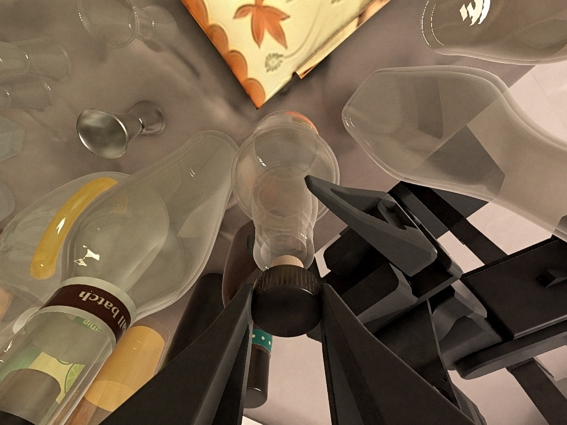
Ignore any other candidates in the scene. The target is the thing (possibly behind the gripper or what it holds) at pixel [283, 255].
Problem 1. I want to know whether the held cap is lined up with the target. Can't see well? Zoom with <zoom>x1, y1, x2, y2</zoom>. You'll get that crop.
<zoom>210, 210, 330, 330</zoom>
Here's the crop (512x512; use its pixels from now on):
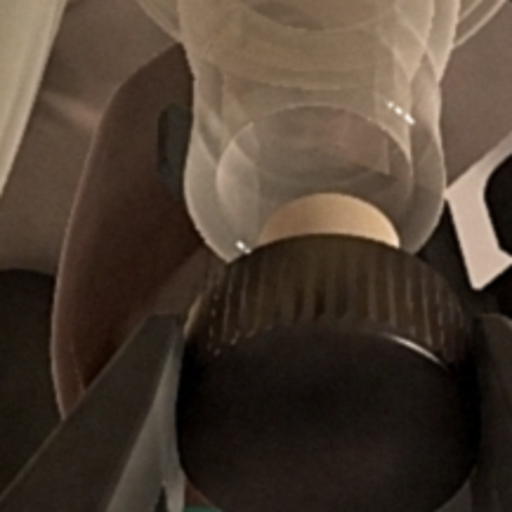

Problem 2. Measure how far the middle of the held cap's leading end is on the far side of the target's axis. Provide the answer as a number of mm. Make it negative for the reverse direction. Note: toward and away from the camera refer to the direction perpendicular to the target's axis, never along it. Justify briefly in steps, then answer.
Leading end at (328, 245), target at (314, 193)
Gap along the axis ≈ 6.9 mm
Pushed straight in, it lands at (328, 205)
Its miss has a component of 12.4 px away from the camera
Scale that way ≈ 7.01 px/mm
Offset = 12.4 / 7.01 = 1.8 mm
Final answer: +1.8

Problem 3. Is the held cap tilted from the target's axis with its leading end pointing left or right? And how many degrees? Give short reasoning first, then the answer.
Leading end at (328, 245)
20 mm back along its center line: (327, 382)
If it were straight, that would be at (328, 383)
The difference has a component of 0.7 px left
At about 10.63 px/mm, that's 0.7 / 10.63 = 0.1 mm
Its rear end leans asin(0.1 / 20) = 0° that way
Final answer: 0°

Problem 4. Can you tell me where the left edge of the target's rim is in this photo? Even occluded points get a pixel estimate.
(213, 192)

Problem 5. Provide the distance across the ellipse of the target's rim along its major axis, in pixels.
200 px

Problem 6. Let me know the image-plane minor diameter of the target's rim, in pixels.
161 px

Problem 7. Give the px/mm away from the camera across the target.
7.1

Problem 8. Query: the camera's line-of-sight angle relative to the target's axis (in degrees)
37°

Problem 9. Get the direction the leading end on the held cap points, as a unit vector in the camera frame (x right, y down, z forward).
[0.01, -0.46, 0.89]
